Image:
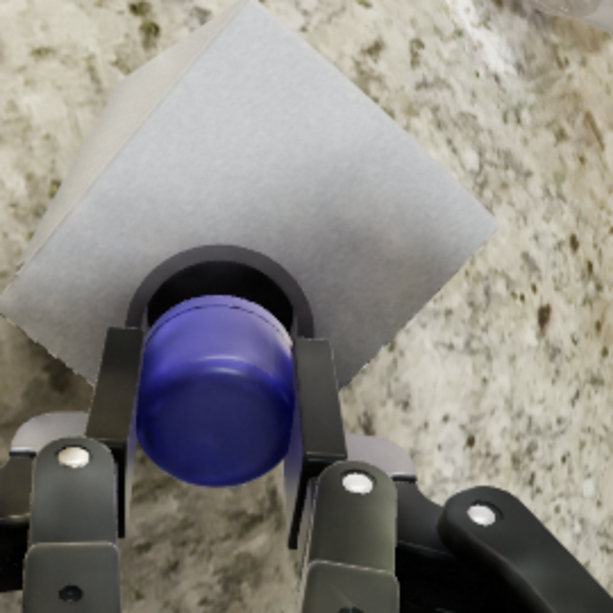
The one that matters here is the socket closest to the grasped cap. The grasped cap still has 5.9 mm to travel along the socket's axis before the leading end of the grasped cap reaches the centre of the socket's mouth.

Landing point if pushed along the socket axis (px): [218, 351]
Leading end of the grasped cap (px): [218, 362]
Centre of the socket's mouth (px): [219, 336]
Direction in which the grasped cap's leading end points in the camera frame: [0.08, -0.52, 0.85]
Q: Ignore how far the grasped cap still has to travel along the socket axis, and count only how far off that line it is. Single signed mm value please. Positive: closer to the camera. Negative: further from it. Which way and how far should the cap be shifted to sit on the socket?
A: 3.3
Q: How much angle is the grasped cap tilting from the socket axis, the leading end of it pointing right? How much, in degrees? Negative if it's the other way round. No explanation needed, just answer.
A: 0
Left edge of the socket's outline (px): [141, 334]
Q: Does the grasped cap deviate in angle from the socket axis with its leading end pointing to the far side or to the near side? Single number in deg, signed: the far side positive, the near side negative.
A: -10
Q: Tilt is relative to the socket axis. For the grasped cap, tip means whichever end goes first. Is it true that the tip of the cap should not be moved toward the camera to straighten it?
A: Yes
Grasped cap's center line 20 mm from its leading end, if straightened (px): [216, 405]
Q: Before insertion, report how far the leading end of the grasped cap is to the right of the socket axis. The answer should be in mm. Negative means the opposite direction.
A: -0.2
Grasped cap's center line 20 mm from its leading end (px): [215, 421]
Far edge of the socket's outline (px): [217, 407]
